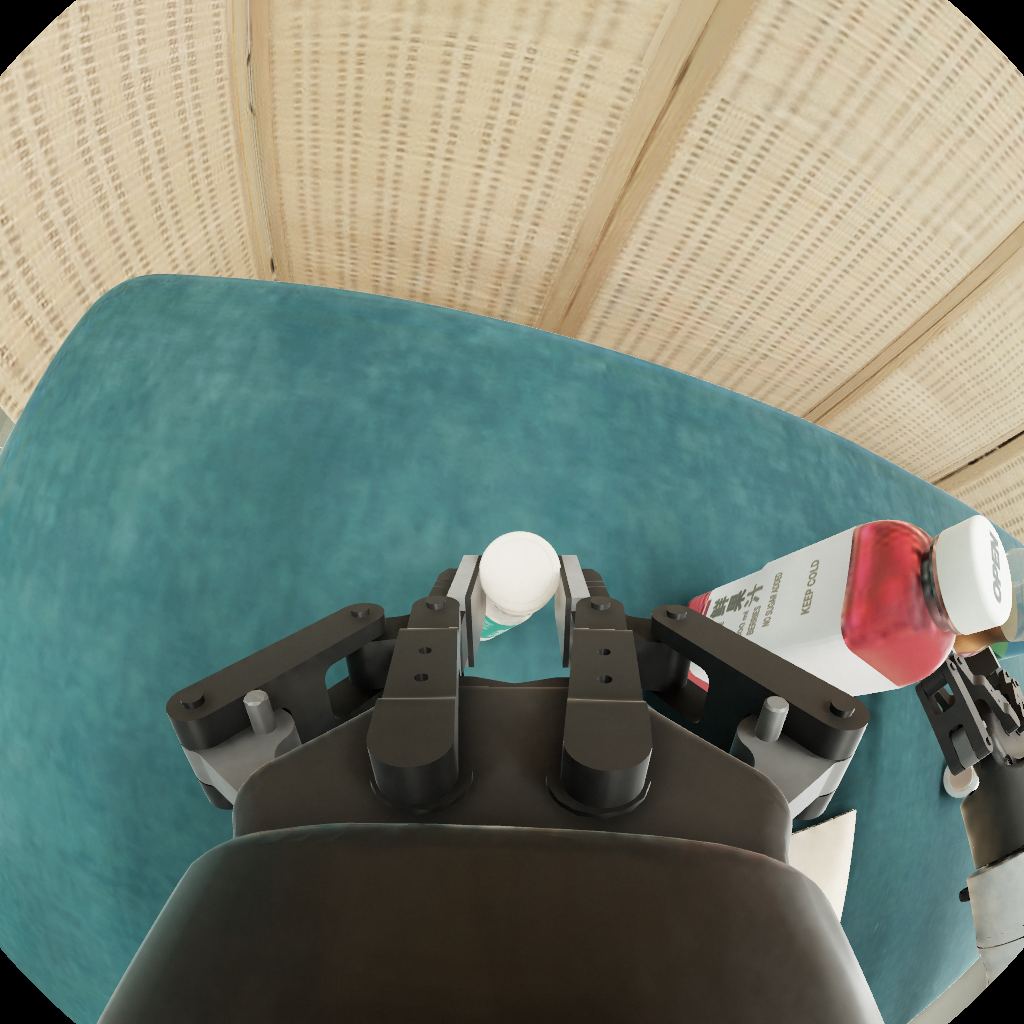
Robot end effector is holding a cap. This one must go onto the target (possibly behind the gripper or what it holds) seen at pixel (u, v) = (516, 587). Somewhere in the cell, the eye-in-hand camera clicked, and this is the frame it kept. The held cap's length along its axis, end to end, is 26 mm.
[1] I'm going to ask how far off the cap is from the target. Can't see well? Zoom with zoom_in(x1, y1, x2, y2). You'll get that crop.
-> zoom_in(450, 500, 580, 630)
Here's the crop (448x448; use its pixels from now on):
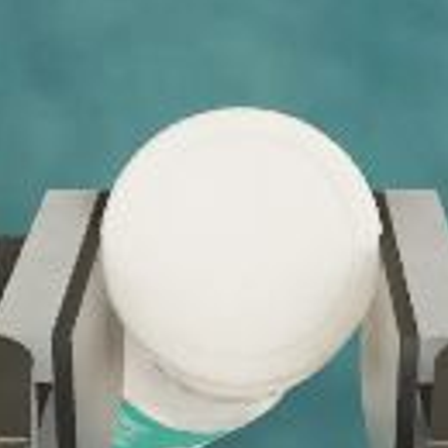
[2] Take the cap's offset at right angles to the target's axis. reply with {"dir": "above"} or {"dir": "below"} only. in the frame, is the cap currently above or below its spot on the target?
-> {"dir": "above"}
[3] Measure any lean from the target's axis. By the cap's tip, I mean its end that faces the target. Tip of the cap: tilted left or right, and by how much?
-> Right by 14°
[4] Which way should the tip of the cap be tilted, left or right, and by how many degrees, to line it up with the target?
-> Left, 14 degrees
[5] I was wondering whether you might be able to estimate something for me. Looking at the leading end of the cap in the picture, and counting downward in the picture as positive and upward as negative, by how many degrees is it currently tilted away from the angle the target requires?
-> -7°
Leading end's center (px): (240, 277)
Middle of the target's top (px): (230, 302)
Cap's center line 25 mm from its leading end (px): (241, 246)
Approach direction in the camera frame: [-0.22, 0.36, 0.91]
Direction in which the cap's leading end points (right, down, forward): [0.02, 0.26, 0.97]
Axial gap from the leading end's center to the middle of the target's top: 4 mm
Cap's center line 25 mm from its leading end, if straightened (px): (306, 216)
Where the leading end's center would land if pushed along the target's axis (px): (232, 285)
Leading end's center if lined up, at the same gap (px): (238, 294)
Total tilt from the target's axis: 15°
